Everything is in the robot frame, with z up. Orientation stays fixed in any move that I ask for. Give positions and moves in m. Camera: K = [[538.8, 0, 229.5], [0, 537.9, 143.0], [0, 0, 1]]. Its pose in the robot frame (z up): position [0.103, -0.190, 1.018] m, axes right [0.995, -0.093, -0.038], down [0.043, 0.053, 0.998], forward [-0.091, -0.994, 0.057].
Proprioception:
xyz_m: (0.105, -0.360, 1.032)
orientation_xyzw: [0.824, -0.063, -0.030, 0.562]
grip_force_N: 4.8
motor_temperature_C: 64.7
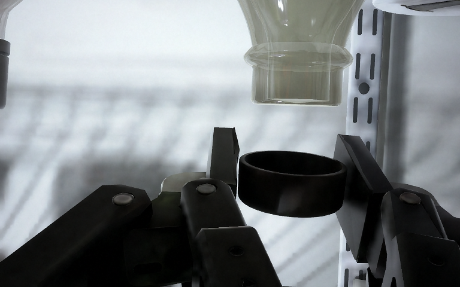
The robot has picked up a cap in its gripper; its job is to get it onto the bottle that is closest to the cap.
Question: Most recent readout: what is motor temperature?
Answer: 64.7 C
